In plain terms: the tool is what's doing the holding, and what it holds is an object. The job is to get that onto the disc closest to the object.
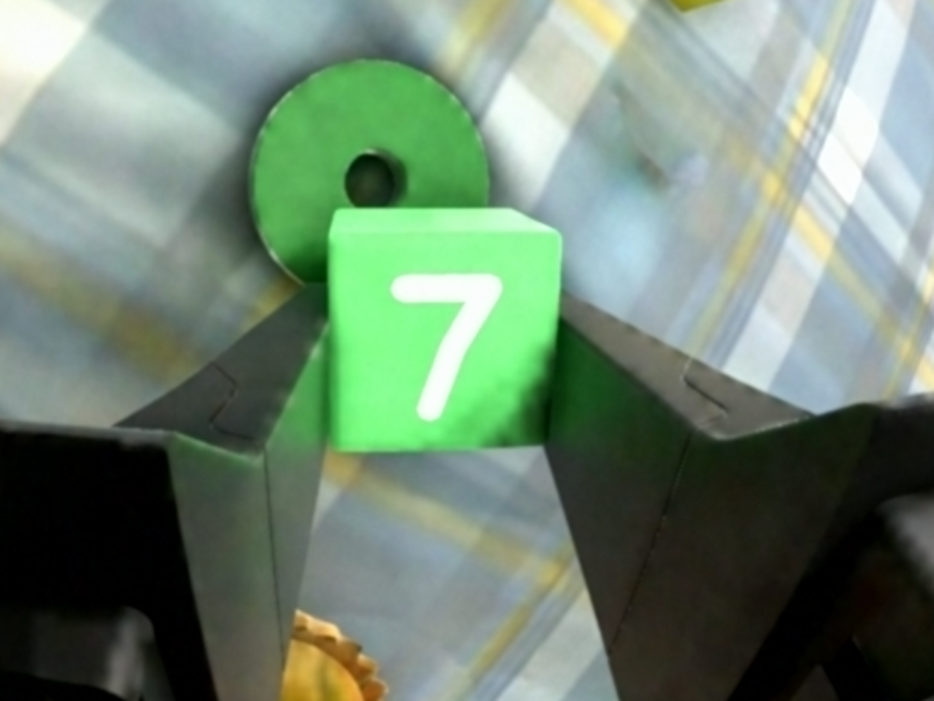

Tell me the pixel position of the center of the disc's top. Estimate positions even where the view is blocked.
[377, 182]
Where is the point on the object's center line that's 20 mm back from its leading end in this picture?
[437, 327]
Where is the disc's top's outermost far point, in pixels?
[488, 205]
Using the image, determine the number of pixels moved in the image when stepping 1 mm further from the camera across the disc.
5.4
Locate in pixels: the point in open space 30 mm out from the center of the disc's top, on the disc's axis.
[441, 179]
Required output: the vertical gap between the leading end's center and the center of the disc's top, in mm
9.1
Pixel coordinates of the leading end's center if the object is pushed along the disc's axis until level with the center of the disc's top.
[406, 290]
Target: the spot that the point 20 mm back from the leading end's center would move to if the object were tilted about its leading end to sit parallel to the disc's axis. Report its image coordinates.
[473, 315]
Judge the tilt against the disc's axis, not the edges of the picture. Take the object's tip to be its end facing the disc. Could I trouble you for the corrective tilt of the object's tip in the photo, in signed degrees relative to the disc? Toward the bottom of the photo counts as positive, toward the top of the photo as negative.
+7°
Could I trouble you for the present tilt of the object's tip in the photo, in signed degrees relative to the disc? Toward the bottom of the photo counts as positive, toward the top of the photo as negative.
-7°
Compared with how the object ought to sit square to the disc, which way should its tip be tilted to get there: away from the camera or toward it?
Toward it
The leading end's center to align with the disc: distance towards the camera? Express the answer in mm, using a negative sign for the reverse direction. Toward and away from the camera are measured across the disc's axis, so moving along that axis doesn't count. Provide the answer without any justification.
8.9
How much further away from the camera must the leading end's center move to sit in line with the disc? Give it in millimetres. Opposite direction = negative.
-8.9
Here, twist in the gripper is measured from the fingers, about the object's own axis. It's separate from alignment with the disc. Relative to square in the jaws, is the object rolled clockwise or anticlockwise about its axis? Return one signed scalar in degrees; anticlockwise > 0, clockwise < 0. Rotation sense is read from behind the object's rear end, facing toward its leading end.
1
